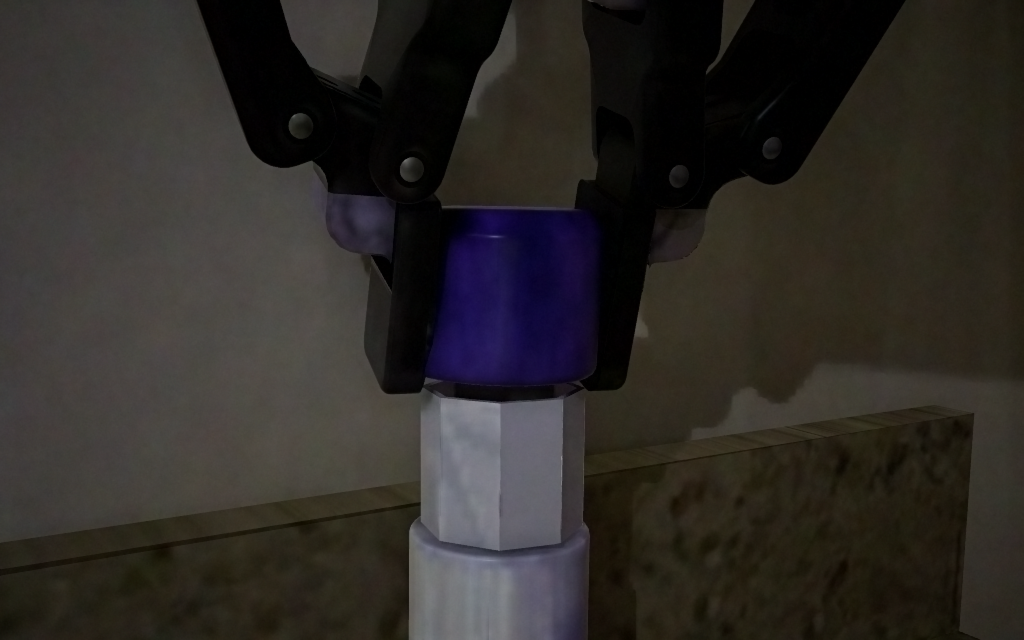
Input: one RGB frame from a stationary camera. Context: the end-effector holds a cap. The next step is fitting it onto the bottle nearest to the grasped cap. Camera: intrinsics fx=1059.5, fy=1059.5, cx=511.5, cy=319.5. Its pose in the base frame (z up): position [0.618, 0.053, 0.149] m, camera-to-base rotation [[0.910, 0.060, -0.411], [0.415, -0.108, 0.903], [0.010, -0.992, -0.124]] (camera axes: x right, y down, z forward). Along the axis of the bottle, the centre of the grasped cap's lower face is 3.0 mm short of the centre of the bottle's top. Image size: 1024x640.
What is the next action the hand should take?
It's lined up and straight, so guide it straight on.
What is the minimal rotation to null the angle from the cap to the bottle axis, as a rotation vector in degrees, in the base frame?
[1, 0, 0]
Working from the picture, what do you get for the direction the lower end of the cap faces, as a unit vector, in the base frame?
[0.00, -0.02, -1.00]
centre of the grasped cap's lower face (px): [501, 372]
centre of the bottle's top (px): [502, 387]
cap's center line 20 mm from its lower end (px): [503, 267]
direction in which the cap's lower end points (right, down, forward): [-0.02, 0.99, 0.11]
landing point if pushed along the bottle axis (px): [501, 387]
